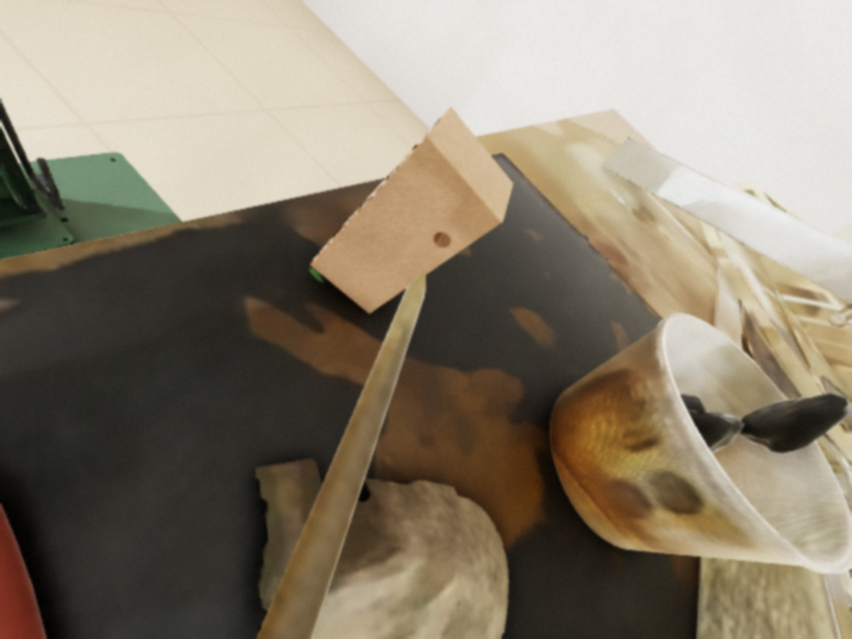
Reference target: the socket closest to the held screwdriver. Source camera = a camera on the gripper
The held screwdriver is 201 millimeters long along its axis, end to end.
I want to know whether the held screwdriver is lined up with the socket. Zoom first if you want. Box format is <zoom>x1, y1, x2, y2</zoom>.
<zoom>330, 160, 530, 360</zoom>
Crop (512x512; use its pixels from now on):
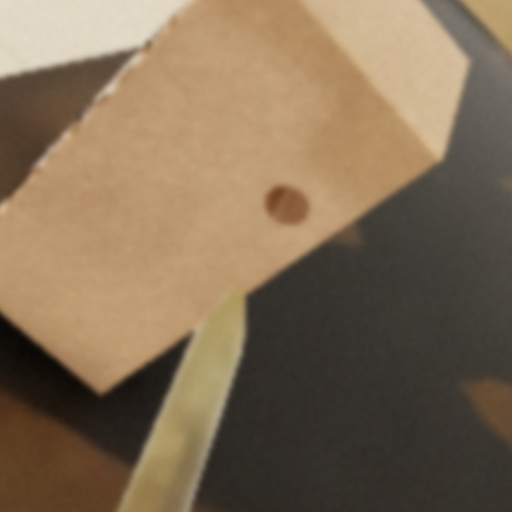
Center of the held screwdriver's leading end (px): (236, 292)
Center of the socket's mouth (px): (286, 206)
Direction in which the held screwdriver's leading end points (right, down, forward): [0.16, -0.56, 0.81]
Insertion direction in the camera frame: [0.29, -0.69, 0.66]
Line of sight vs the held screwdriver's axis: 29°
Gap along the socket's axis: 30.2 mm
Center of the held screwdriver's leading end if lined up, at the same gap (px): (229, 327)
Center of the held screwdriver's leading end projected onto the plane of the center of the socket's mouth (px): (294, 172)

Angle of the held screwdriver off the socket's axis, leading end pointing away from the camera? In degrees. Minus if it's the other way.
13

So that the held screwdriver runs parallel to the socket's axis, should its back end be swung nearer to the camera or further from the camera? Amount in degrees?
Further, 13°

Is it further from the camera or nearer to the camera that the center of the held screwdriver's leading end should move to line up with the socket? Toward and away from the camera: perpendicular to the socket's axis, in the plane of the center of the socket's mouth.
Further

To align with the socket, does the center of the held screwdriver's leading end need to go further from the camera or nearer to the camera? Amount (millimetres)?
Further, 6.1 mm

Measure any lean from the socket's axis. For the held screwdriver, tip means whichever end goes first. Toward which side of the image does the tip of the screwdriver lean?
Left
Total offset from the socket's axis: 6.2 mm
